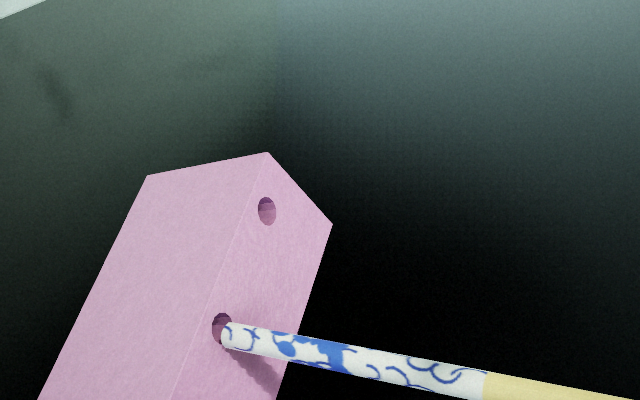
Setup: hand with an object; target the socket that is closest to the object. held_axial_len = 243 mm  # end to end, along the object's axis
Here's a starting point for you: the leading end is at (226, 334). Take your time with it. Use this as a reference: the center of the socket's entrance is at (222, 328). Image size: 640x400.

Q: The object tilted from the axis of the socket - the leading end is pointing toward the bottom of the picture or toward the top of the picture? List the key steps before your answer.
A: Leading end at (226, 334)
50 mm back along its center line: (390, 367)
If it were straight, that would be at (380, 329)
The difference has a component of 39.2 px toward the bottom of the picture
At about 4.16 px/mm, that's 39.2 / 4.16 = 9.4 mm
Its tail end leans asin(9.4 / 50) = 11° that way, so its leading end points toward the top of the picture
Final answer: up
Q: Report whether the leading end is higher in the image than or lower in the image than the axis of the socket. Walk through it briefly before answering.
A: Leading end at (226, 334), socket at (222, 328)
Gap along the axis ≈ 0.7 mm
Pushed straight in, it lands at (224, 334)
Its miss has a component of 6.2 px toward the bottom of the picture
Scale that way ≈ 3.66 px/mm
Offset = 6.2 / 3.66 = 1.7 mm
Final answer: lower
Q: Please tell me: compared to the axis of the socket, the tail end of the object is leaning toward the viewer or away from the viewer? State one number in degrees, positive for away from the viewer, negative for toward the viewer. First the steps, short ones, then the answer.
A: If it were straight, the object would be seen about 48° from end-on
It's seen about 55° from end-on
Its tail end leans 55 - 48 = 7° away from the viewer, so its leading end points toward the viewer
Final answer: +7
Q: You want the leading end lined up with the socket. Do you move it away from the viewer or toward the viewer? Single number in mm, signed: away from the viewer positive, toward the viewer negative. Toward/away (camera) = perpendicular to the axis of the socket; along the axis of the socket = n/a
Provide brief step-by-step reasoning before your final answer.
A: Leading end at (226, 334), socket at (222, 328)
Gap along the axis ≈ 0.7 mm
Pushed straight in, it lands at (224, 334)
Its miss has a component of 2.1 px away from the viewer
Scale that way ≈ 2.47 px/mm
Offset = 2.1 / 2.47 = 0.9 mm
Final answer: -0.9
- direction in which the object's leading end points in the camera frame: [-0.86, -0.08, 0.50]
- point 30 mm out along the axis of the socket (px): (309, 325)
